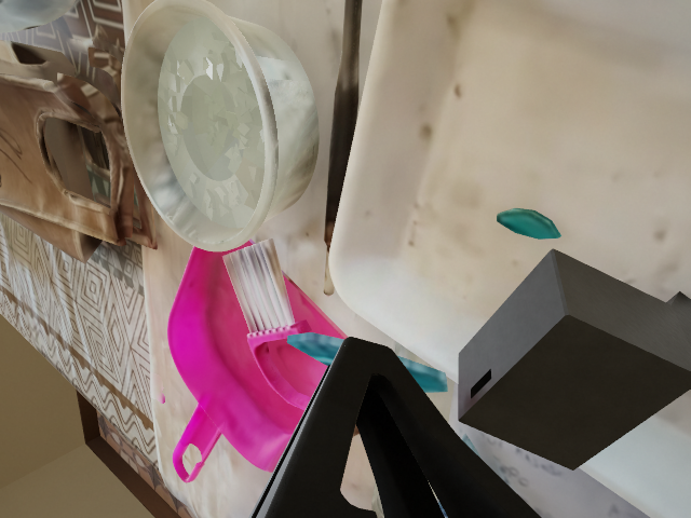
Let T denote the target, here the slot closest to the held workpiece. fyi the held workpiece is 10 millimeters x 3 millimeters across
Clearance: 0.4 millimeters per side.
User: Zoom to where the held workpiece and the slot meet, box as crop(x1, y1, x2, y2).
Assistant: crop(390, 310, 530, 450)
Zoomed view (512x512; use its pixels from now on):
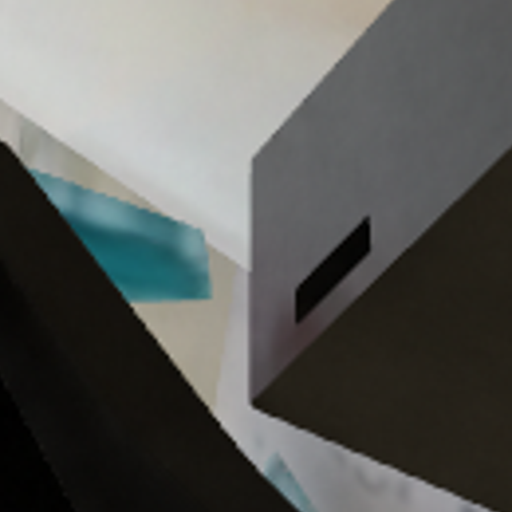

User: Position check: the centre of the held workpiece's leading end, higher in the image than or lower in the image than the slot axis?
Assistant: lower

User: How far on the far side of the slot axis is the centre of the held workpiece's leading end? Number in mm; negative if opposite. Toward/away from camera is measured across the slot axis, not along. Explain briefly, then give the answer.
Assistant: Leading end at x=213, y=280, slot at x=331, y=270
Gap along the axis ≈ 6.3 mm
Pushed straight in, it lands at x=280, y=309
Its miss has a component of 33.5 px away from the camera
Scale that way ≈ 5.28 px/mm
Offset = 33.5 / 5.28 = 6.3 mm
Final answer: 6.3

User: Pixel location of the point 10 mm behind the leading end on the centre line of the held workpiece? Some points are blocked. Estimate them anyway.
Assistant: x=106, y=247

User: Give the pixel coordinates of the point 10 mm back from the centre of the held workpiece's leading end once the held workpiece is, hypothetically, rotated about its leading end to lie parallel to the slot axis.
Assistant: x=105, y=233
